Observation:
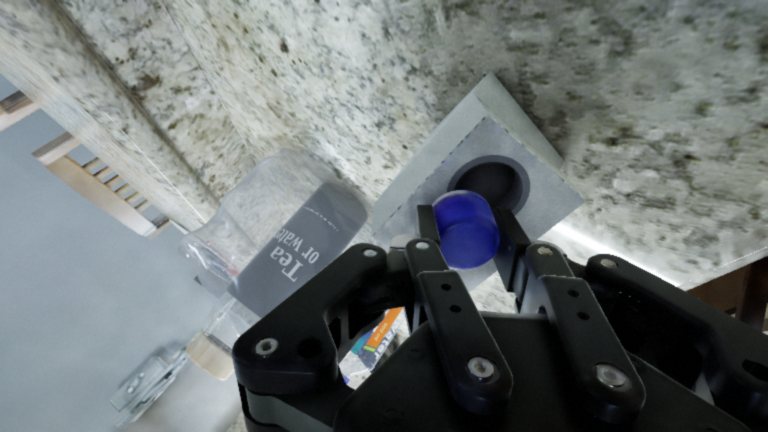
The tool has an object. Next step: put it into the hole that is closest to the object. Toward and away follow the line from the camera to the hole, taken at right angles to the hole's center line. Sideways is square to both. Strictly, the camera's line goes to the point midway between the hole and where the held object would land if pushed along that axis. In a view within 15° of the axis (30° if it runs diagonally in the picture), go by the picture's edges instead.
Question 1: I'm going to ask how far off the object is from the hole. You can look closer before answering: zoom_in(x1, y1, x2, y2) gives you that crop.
zoom_in(410, 110, 620, 320)
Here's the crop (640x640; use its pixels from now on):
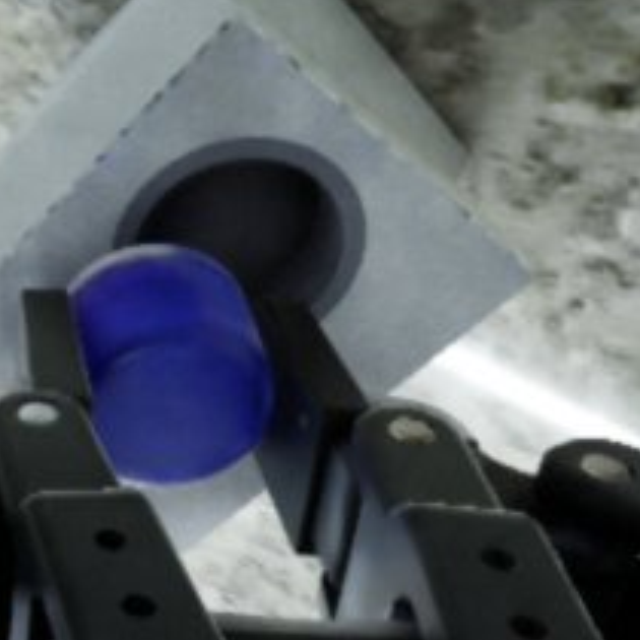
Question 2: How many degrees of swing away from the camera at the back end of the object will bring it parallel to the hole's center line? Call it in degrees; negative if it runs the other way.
+1
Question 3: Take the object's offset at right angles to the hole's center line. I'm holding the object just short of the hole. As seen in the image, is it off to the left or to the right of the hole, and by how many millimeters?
To the left, 16.4 mm
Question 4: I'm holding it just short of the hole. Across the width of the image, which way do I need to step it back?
To the right.
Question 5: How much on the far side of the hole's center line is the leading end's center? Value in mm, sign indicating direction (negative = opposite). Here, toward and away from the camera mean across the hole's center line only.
+5.9
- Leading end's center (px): [149, 328]
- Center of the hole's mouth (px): [237, 253]
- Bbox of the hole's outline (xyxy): [132, 158, 344, 339]
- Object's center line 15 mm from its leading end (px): [162, 382]
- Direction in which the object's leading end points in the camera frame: [0.05, -0.52, 0.85]
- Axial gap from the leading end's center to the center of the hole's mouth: 3.5 mm
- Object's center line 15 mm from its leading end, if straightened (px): [163, 384]
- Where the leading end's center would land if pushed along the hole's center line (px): [145, 317]
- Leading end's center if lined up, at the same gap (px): [241, 265]
